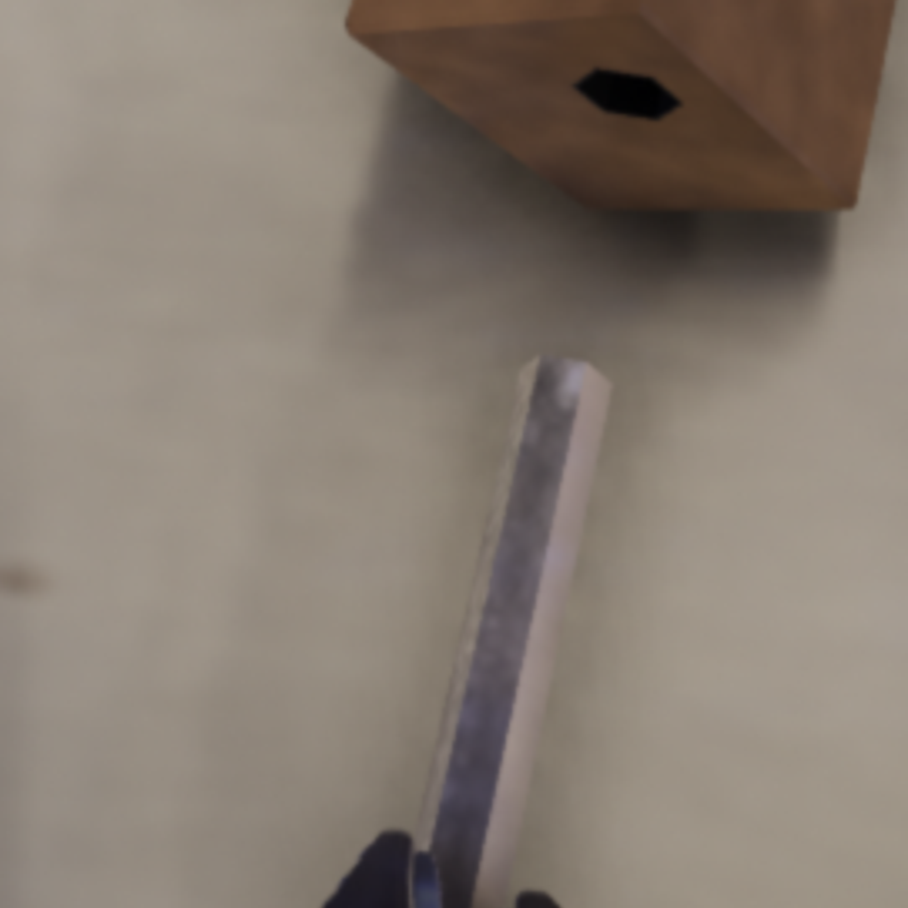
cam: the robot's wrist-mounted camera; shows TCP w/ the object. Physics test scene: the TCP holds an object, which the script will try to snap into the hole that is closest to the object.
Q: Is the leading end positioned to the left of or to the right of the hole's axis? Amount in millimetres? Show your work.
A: Leading end at (566, 376), hole at (627, 95)
Gap along the axis ≈ 18.1 mm
Pushed straight in, it lands at (631, 99)
Its miss has a component of 4.7 px to the right
Scale that way ≈ 16.23 px/mm
Offset = 4.7 / 16.23 = 0.3 mm
Answer: Right, 0.3 mm

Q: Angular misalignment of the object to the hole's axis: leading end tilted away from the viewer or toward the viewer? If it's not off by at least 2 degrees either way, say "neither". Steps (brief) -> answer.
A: If it were straight, the object would be seen about 77° from end-on
It's seen about 69° from end-on
Its back end leans 77 - 69 = 8° toward the viewer, so its leading end points away from the viewer
Answer: Away

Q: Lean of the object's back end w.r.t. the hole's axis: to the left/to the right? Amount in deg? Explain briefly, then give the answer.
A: Leading end at (566, 376)
20 mm back along its center line: (494, 707)
If it were straight, that would be at (488, 712)
The difference has a component of 4.7 px to the right
At about 17.97 px/mm, that's 4.7 / 17.97 = 0.3 mm
Its back end leans asin(0.3 / 20) = 1° that way, so its leading end points to the left
Answer: Right, 1 degree

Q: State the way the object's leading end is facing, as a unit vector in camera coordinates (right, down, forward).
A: [0.21, -0.89, 0.40]

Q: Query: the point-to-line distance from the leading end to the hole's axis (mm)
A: 0.6 mm
